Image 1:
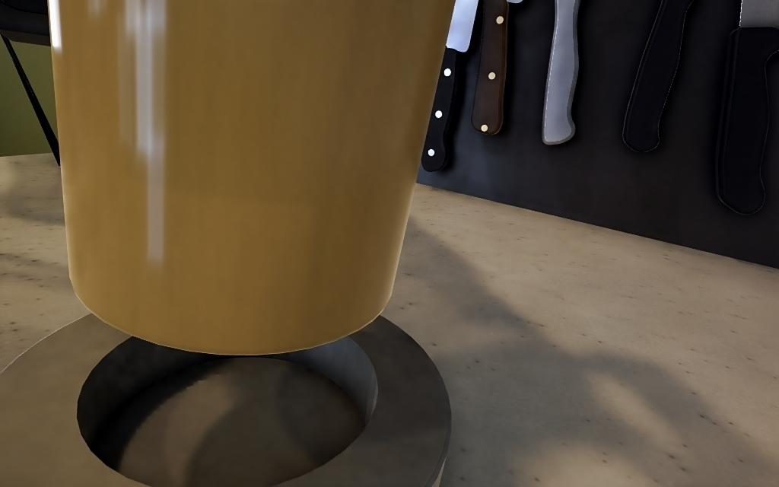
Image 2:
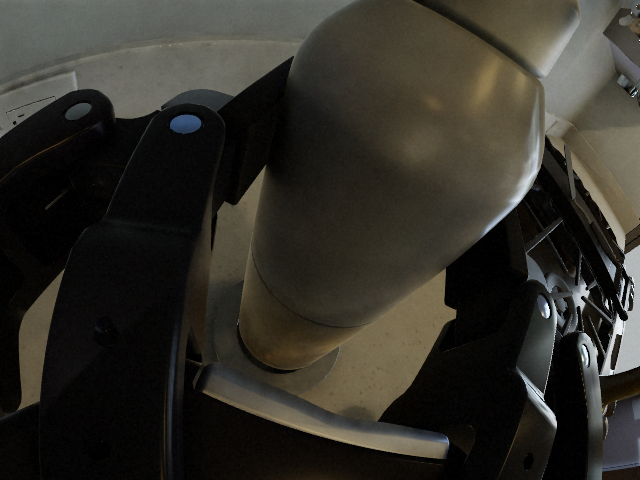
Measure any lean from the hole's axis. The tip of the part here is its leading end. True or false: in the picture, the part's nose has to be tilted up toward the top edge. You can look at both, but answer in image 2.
True
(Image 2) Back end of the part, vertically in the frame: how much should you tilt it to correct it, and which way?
3°, down
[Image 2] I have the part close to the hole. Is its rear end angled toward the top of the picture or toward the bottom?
Top
